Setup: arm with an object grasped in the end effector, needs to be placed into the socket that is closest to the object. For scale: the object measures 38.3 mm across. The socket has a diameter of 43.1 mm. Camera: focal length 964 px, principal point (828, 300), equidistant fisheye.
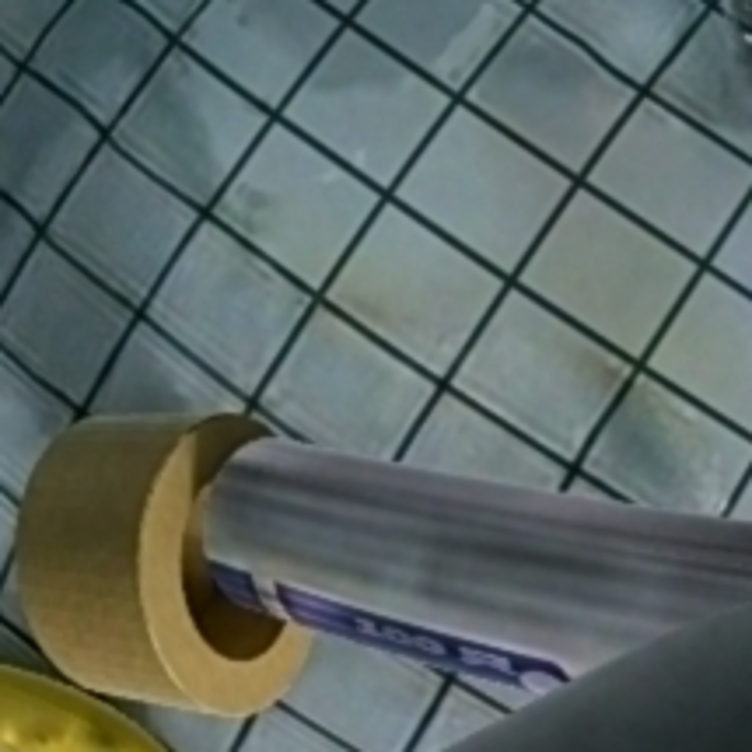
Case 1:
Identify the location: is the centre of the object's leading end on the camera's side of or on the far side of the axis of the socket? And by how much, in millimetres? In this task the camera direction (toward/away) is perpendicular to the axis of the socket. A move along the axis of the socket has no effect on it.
0.6 mm to the far side
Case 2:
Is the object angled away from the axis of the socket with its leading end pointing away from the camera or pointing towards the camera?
away
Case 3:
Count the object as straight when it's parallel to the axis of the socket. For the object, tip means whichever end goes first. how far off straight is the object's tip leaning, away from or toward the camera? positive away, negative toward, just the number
+6°
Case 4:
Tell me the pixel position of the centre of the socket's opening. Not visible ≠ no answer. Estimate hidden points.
(242, 565)
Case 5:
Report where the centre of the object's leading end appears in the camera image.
(257, 521)
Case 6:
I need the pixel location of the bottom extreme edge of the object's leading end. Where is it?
(248, 601)
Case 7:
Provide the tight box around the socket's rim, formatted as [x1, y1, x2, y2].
[180, 469, 296, 662]
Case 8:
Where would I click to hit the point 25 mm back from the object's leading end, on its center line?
(338, 543)
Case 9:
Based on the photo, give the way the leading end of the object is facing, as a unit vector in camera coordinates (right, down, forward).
[-0.98, -0.07, 0.21]
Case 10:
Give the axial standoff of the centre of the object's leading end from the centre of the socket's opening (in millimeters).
3.9
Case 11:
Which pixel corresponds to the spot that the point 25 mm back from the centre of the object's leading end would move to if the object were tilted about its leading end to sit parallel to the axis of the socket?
(347, 523)
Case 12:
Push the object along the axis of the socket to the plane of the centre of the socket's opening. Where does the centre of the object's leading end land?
(244, 520)
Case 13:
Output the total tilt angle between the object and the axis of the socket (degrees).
12
